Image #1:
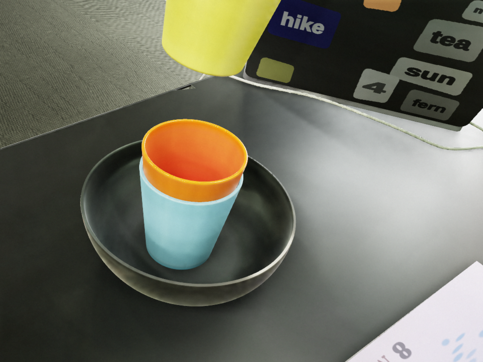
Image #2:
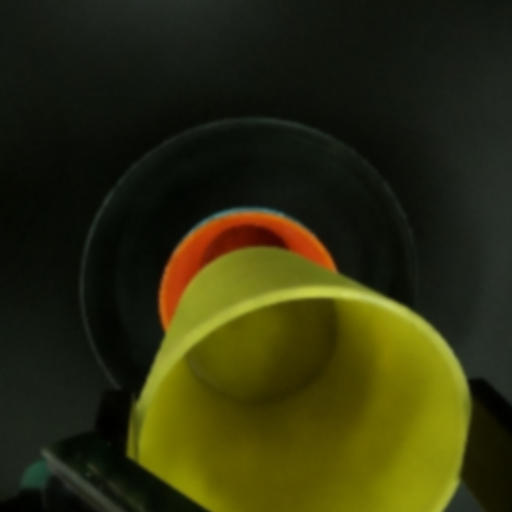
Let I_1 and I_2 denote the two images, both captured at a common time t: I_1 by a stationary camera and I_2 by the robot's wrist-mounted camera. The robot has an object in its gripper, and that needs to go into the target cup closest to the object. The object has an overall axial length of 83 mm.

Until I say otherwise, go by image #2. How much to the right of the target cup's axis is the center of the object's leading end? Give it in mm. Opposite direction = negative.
+0.8
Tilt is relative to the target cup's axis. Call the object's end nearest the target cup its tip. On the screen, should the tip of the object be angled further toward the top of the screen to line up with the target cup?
No
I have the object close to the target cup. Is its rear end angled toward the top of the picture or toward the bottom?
Bottom
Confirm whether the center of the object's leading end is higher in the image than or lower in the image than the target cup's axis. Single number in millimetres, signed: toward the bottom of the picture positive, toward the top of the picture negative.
-7.6
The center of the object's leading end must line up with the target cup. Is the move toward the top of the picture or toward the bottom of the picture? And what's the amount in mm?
7.6 mm down
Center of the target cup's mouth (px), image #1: (195, 148)
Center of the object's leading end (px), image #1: (202, 55)
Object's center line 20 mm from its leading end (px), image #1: (211, 27)
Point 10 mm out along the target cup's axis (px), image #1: (197, 137)
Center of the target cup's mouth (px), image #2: (250, 303)
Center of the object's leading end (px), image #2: (258, 327)
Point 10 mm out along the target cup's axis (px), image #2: (251, 308)
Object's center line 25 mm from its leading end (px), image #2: (269, 357)
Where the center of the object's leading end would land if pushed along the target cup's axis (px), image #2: (253, 285)
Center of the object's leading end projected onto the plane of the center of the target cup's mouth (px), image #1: (188, 144)
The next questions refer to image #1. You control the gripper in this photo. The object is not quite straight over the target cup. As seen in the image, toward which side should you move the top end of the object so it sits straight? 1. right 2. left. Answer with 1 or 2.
2
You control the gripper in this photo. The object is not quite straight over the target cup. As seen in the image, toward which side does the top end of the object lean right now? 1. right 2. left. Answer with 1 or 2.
1
